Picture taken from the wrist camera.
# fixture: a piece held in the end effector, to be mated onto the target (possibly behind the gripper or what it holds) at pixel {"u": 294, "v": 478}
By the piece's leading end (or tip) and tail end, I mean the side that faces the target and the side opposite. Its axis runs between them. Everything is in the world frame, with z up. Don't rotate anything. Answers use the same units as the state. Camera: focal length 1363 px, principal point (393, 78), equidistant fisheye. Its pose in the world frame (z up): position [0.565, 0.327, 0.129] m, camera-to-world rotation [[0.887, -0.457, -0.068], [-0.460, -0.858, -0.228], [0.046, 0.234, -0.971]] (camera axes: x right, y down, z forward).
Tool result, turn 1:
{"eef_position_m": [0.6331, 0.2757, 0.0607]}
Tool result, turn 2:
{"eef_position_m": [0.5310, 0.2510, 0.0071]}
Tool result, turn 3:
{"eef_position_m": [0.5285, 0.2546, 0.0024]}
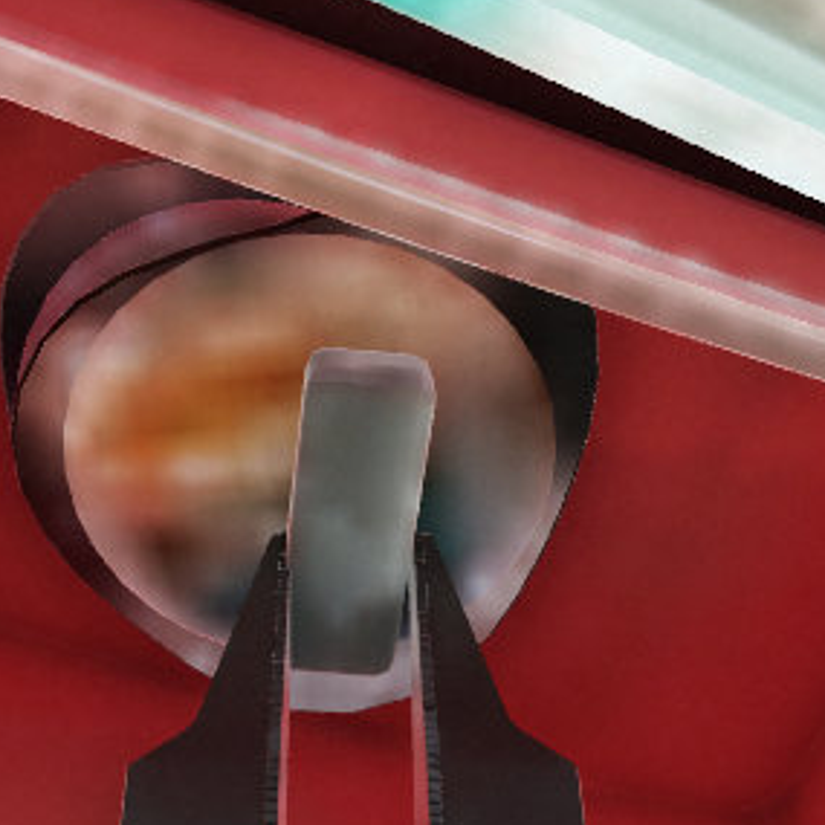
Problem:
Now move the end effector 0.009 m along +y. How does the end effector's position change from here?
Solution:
[0.0000, 0.0090, 0.0000]
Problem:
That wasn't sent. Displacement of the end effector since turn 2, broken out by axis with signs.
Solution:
[-0.0025, 0.0036, -0.0047]
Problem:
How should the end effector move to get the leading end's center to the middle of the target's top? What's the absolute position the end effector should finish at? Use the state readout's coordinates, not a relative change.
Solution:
[0.5230, 0.2570, -0.0027]
